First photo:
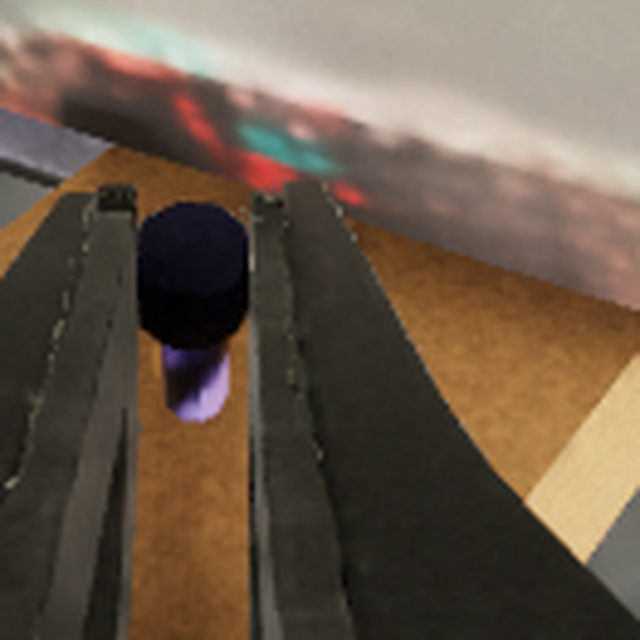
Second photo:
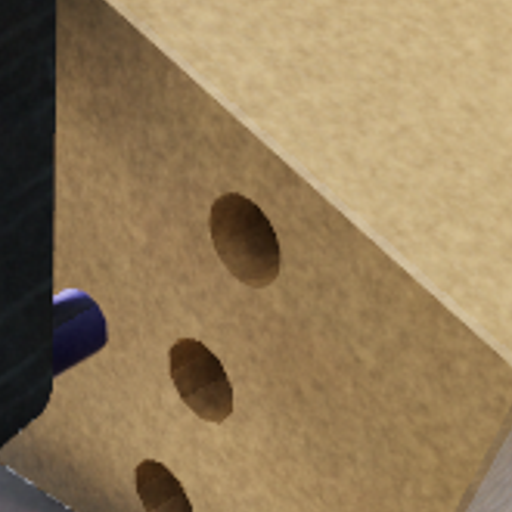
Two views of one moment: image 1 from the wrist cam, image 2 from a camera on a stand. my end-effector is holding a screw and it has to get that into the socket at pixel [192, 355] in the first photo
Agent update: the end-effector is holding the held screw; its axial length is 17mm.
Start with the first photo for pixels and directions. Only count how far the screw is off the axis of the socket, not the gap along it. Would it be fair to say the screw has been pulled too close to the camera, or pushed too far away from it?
pulled
